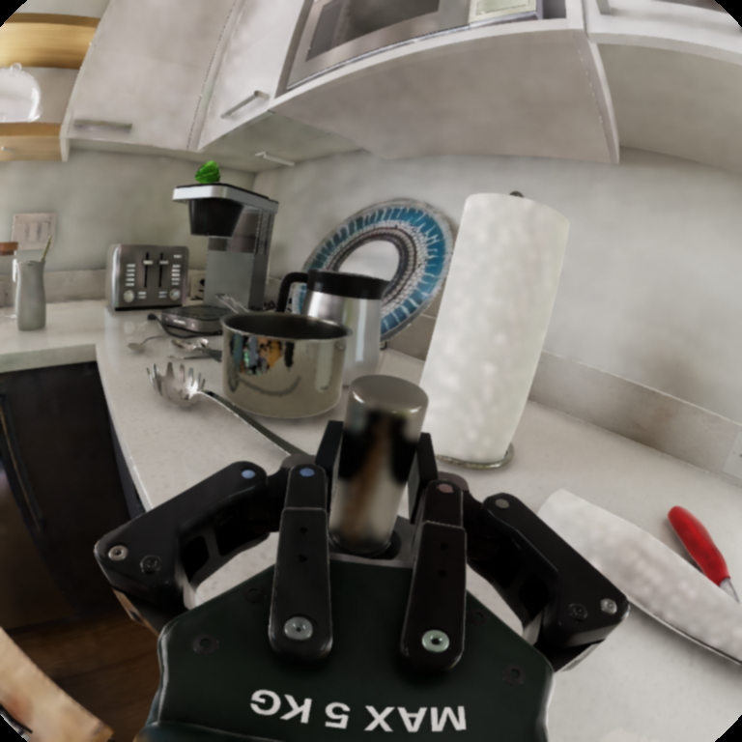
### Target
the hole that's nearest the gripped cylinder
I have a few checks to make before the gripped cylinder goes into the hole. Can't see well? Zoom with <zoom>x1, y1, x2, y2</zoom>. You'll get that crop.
<zoom>190, 370, 510, 690</zoom>
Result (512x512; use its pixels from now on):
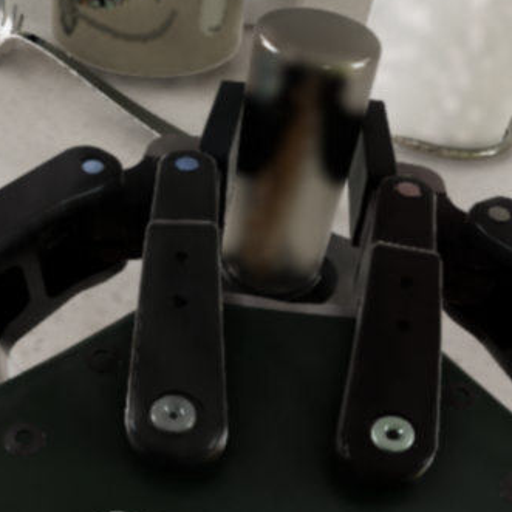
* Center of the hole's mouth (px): (286, 272)
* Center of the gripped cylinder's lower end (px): (270, 261)
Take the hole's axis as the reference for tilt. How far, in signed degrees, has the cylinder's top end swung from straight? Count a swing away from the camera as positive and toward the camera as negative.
-5°
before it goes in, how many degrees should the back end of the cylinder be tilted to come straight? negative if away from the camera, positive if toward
-5°
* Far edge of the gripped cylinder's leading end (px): (278, 227)
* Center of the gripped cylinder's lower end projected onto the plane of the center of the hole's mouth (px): (268, 269)
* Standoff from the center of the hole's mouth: 3 mm
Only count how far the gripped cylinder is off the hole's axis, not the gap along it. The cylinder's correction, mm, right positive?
6 mm
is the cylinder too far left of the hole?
yes
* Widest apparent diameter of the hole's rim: 105 px
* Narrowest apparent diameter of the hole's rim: 70 px
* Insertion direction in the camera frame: [-0.16, 0.95, 0.29]
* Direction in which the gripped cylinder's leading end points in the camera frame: [-0.16, 0.92, 0.36]
